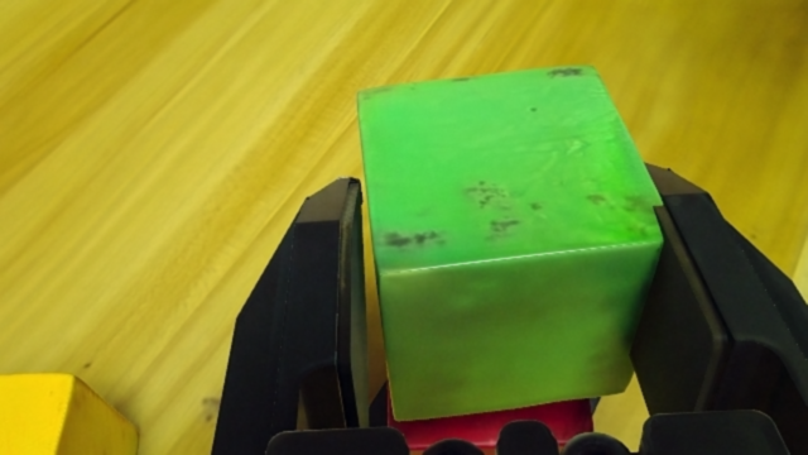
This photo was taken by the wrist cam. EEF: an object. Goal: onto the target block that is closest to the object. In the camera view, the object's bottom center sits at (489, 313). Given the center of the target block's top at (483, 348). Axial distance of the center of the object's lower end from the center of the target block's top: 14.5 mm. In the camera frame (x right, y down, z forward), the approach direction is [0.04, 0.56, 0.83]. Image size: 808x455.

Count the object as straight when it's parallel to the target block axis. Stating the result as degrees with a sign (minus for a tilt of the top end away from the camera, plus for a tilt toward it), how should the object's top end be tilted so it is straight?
+9°
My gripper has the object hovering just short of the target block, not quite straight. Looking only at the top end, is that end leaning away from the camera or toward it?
Away from the camera.
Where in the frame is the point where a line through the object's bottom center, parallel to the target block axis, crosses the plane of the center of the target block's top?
(485, 346)
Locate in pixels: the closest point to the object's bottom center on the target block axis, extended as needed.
(487, 315)
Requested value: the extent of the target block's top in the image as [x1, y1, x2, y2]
[385, 260, 598, 450]
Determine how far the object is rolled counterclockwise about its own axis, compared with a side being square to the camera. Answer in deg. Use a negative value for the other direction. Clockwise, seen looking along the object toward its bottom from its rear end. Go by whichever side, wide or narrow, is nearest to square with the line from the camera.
14
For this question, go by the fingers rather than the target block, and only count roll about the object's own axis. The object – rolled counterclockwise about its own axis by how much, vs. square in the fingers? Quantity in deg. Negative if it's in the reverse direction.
6
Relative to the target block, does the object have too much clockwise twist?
No.
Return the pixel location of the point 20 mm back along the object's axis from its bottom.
(494, 241)
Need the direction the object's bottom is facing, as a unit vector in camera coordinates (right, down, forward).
[0.05, 0.68, 0.73]
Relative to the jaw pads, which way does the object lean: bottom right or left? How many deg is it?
left, 1 degree
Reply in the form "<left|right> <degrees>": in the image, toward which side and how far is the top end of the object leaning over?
left 2
